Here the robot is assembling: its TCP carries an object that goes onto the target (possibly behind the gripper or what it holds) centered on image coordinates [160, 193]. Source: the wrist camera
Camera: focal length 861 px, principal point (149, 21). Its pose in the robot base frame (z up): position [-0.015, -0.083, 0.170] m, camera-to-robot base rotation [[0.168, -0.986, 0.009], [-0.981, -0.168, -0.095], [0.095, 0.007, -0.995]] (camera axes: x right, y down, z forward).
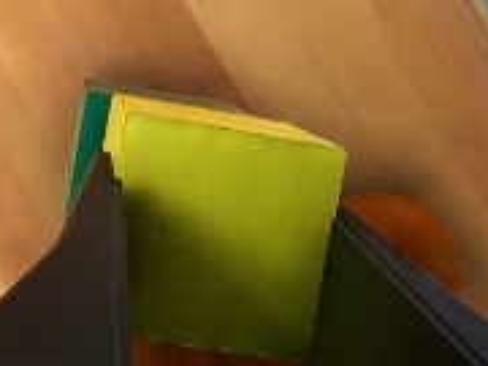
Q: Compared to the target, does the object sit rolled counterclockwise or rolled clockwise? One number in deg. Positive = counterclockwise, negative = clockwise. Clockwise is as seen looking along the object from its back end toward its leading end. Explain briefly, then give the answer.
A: Across its leading end, its midline runs from (170, 281) to (202, 108)
Matched to the target, that would run from (172, 281) to (201, 108)
So it's rolled about 1° clockwise
Final answer: -1

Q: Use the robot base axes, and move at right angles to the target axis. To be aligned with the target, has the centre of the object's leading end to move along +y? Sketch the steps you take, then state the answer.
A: Move right ≈ -4.0 mm, along [0.17, -0.99, 0.00]
Move down in the image ≈ 0.3 mm, along [-0.99, -0.17, 0.00]
y: -4.0 × -0.99 + 0.3 × -0.17 = 3.9 mm
Final answer: yes

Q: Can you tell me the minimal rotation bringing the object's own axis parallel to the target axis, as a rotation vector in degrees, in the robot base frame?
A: [0, -1, 0]

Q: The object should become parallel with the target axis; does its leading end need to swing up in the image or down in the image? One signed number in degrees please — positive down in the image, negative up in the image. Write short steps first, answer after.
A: Leading end at (186, 194)
20 mm back along its center line: (207, 223)
If it were straight, that would be at (206, 224)
The difference has a component of 1.4 px up in the image
At about 7.23 px/mm, that's 1.4 / 7.23 = 0.2 mm
Its back end leans asin(0.2 / 20) = 1° that way, so its leading end points down in the image
Final answer: -1

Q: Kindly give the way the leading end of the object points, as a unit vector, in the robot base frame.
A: [-0.01, 0.01, -1.00]

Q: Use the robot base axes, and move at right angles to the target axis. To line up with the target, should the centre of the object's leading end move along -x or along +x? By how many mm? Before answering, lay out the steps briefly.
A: Move right ≈ -4.0 mm, along [0.17, -0.99, 0.00]
Move down in the image ≈ 0.3 mm, along [-0.99, -0.17, 0.00]
x: -4.0 × 0.17 + 0.3 × -0.99 = -1.0 mm
Final answer: -x, 1.0 mm

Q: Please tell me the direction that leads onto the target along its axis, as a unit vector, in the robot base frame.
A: [0.00, 0.00, -1.00]

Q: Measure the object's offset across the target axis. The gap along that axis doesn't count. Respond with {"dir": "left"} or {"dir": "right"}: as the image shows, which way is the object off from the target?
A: {"dir": "right"}

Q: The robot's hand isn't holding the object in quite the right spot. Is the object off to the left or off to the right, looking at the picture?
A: It's off to the right.
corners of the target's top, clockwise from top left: (86, 90), (262, 118), (232, 295), (55, 270)
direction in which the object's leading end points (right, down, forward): [-0.10, 0.00, 0.99]

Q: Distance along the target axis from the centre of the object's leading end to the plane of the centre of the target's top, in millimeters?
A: Can't tell exactly when looking along the axis: roughly 0 to 15 mm. A side view would settle it.
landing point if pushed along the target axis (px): (184, 191)
